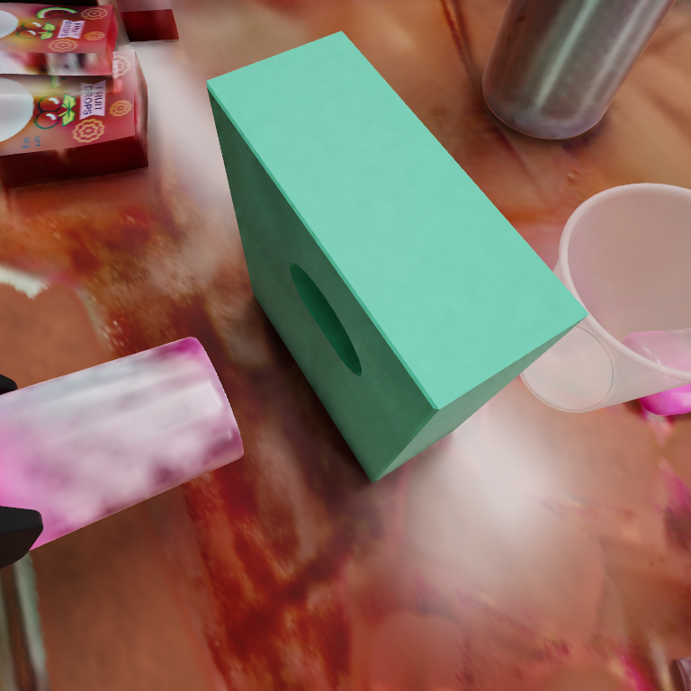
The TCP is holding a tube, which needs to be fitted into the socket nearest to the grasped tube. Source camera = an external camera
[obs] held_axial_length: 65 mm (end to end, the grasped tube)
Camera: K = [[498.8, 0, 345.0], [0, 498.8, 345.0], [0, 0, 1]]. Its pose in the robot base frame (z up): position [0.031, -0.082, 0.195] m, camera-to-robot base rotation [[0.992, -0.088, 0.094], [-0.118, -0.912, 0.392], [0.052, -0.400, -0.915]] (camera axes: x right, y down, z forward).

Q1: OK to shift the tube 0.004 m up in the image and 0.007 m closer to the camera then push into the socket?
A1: No. Swing the tube's back end 9° down in the image and 8° farther from the camera, pivoting on its leading end. Then make that move, and guide it straight in.
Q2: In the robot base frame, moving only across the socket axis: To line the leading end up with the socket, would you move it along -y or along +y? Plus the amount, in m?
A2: 0.001 m +y
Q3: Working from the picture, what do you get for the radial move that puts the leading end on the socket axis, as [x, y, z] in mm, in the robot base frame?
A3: [-0.6, 1.3, 7.9]
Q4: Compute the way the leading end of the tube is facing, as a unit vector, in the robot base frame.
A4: [0.92, 0.35, -0.19]
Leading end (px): (218, 392)
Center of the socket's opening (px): (324, 316)
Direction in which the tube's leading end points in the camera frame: [0.86, -0.32, 0.40]
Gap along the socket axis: 0.033 m
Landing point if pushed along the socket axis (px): (326, 333)
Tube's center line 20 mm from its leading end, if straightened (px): (145, 432)
